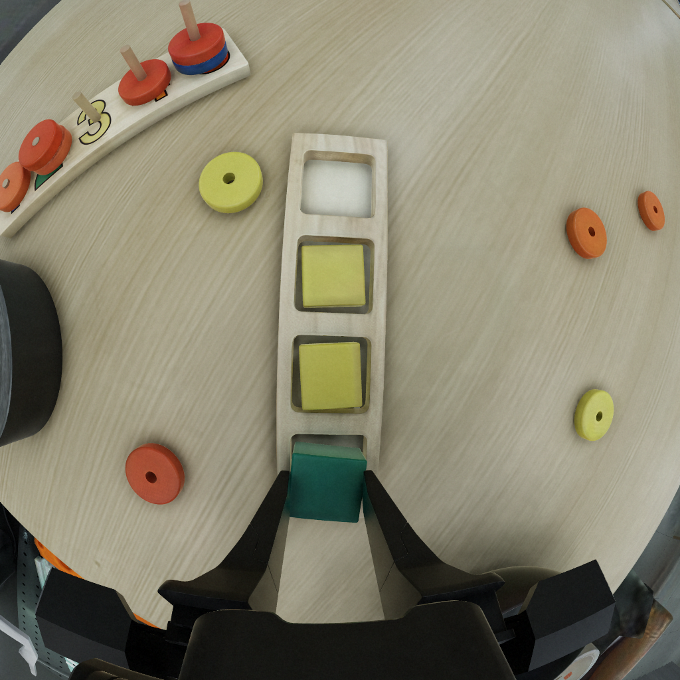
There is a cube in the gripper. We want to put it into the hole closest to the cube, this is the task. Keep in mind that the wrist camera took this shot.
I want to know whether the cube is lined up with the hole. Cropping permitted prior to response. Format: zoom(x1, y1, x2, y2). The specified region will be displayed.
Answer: zoom(250, 400, 410, 560)
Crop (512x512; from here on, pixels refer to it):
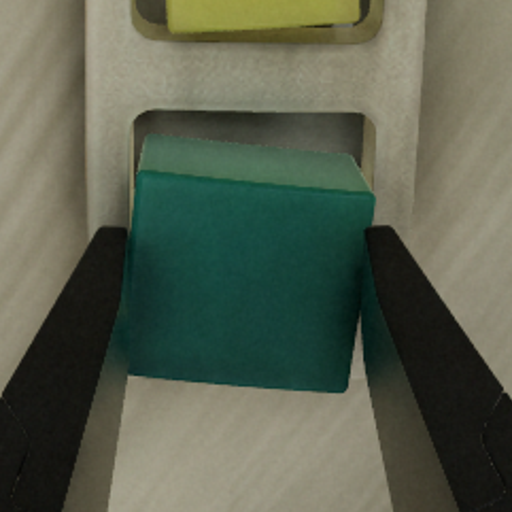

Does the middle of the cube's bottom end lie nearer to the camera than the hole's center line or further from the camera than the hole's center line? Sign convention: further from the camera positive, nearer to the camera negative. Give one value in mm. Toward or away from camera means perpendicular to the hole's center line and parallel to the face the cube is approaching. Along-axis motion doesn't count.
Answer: 1

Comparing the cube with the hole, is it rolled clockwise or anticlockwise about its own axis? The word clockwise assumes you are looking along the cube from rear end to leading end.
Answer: Clockwise

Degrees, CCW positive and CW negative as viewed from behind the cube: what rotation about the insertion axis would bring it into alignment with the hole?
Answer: 5°

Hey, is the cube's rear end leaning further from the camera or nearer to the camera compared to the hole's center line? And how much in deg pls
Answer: 5° nearer

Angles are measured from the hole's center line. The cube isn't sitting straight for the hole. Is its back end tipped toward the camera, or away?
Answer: Toward

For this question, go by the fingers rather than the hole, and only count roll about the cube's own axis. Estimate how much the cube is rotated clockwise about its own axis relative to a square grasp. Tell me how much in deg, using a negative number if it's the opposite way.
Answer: 6
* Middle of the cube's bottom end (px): (238, 236)
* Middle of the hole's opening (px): (250, 223)
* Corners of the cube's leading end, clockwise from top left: (145, 131), (353, 152), (328, 332), (126, 313)
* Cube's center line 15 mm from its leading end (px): (242, 267)
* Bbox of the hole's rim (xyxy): [129, 107, 377, 325]
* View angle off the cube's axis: 18°
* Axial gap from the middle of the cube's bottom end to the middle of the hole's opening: 3 mm
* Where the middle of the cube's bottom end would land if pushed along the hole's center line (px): (238, 229)
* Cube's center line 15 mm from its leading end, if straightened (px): (243, 275)
